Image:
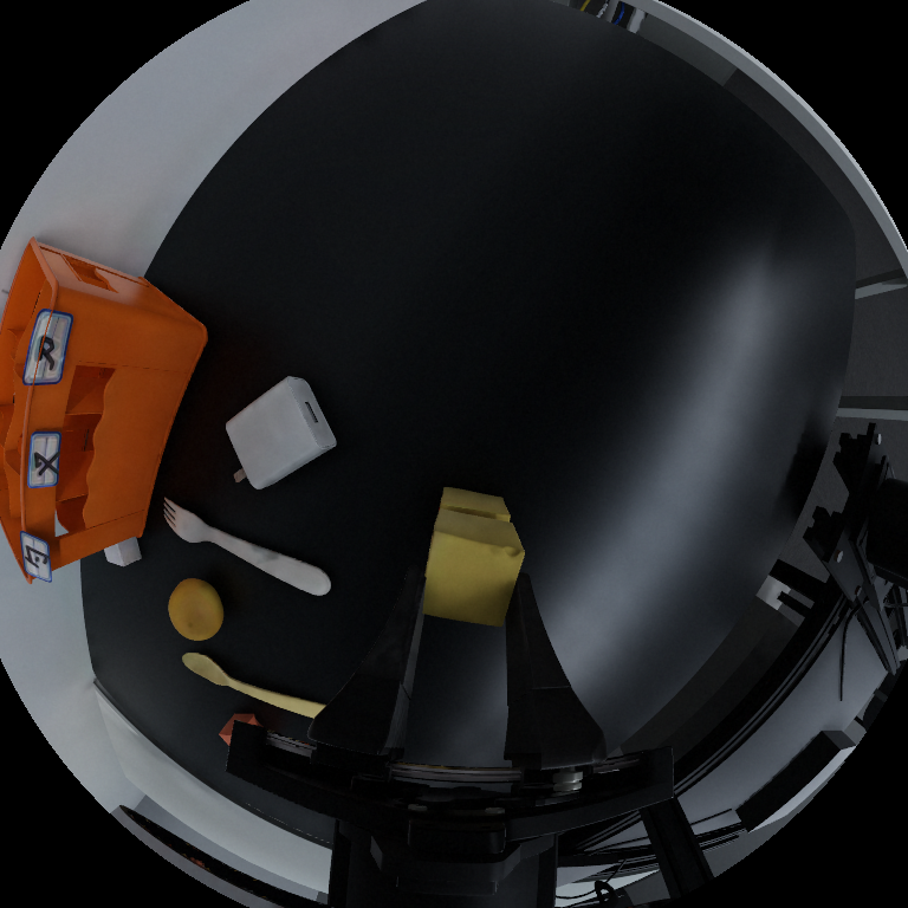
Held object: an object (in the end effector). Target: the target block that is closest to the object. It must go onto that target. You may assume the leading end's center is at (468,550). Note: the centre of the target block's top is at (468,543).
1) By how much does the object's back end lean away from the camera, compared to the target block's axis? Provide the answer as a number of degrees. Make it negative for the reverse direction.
0
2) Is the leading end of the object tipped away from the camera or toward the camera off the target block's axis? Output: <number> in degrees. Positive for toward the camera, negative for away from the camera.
0
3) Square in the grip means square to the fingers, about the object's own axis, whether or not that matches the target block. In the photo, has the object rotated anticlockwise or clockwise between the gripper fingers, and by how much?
It has rotated 7° clockwise between the fingers.
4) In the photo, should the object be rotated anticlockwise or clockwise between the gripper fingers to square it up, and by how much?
It should be rotated 7° anticlockwise between the fingers.
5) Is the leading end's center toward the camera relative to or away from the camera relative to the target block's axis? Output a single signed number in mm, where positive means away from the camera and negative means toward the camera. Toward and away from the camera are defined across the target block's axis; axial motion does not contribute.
0.3
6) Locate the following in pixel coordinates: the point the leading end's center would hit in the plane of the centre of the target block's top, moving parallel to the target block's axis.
(468,544)
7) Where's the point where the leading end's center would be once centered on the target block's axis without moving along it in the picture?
(468,549)
